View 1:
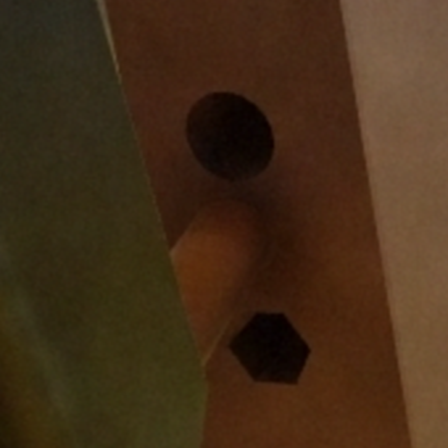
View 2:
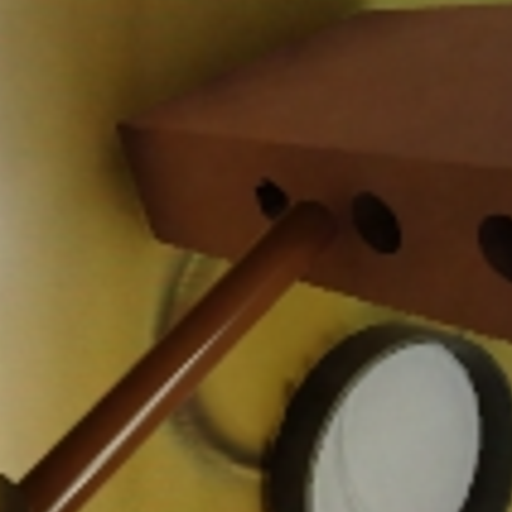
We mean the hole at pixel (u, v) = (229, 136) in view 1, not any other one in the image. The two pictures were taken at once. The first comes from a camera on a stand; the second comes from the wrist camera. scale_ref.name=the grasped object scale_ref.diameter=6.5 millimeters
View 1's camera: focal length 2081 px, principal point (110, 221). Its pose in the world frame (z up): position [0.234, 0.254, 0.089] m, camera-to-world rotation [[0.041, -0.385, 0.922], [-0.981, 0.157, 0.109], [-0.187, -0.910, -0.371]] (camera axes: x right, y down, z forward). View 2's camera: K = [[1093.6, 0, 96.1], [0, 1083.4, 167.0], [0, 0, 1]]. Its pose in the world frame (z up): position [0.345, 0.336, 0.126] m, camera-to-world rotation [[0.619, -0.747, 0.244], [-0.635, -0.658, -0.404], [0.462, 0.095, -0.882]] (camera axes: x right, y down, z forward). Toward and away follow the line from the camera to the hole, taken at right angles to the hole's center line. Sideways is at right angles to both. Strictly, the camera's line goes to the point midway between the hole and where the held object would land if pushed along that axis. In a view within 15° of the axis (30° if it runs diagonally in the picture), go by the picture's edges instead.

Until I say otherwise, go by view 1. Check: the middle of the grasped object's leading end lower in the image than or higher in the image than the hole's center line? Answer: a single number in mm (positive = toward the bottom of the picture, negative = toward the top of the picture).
5.8
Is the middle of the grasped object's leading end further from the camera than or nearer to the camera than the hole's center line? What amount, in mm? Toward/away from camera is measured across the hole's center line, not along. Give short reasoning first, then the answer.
View 1: leading end at (232, 234), hole at (229, 136)
View 2: leading end at (319, 216), hole at (375, 223)
Let g be the gap along the axis, d the offset away from view 1's camera, and s the offset downward in view 1
s ≈ 5.8 mm
In view 1 it looks 5.2 mm out along the axis: 0.56 g + 0.83 d - 0.03 s = 5.2
In view 2 it looks 5.1 mm out along the axis: 0.82 g + 0.12 d + 0.55 s = 5.1
Solving: g = 1.5 mm, d = 5.4 mm
=> 5.4 mm further
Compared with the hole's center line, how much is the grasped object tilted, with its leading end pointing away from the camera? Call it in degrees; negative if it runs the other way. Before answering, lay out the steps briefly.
If it were straight, the grasped object would be seen about 36° from end-on
It's seen about 22° from end-on
Its rear end leans 36 - 22 = 14° nearer to the camera, so its leading end points further from the camera
=> 14
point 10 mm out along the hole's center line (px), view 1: (175, 187)
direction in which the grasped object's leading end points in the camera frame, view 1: [0.26, -0.31, 0.92]
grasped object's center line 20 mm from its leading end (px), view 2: (211, 327)
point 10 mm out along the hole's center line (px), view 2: (308, 261)
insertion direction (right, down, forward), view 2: [0.83, -0.40, 0.39]
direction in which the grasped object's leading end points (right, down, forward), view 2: [0.68, -0.61, 0.41]
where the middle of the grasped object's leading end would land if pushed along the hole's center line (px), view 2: (328, 210)
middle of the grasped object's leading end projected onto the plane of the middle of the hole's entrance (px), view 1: (240, 226)
